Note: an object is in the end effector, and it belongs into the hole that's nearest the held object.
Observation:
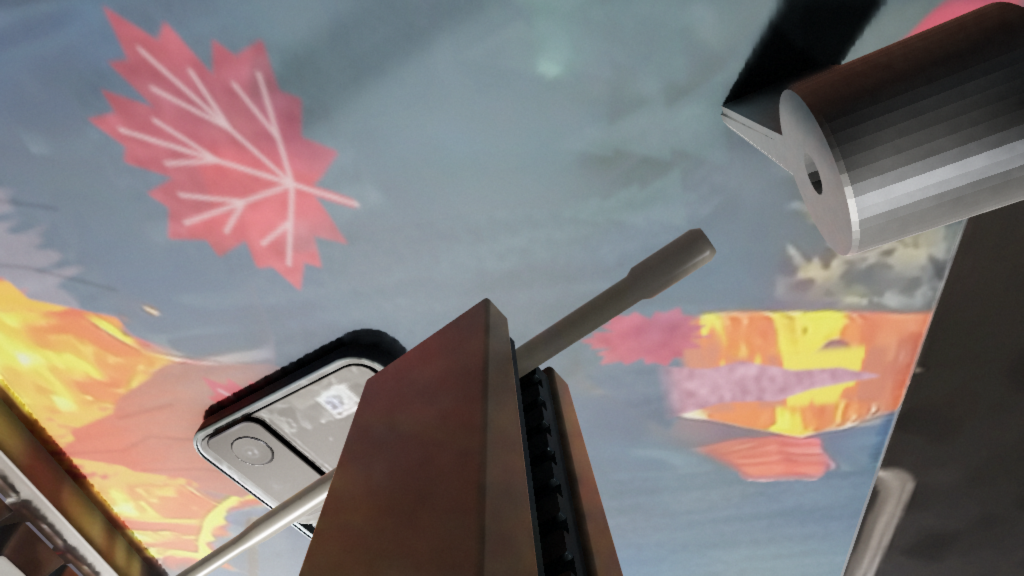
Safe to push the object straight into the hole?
No. Tilt the object's tail end 14° up in the image, pivoting on its leading end. Shift the object 3.0 mm up in the image and 1.7 mm away from the camera. Then push it straight in.
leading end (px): (708, 239)
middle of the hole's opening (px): (812, 173)
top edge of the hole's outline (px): (805, 152)
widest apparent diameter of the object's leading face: 38 px
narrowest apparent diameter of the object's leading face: 3 px
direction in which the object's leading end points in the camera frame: [0.80, -0.55, -0.24]
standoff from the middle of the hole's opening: 12.9 mm
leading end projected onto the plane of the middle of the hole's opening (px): (826, 197)
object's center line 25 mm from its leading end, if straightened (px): (512, 309)
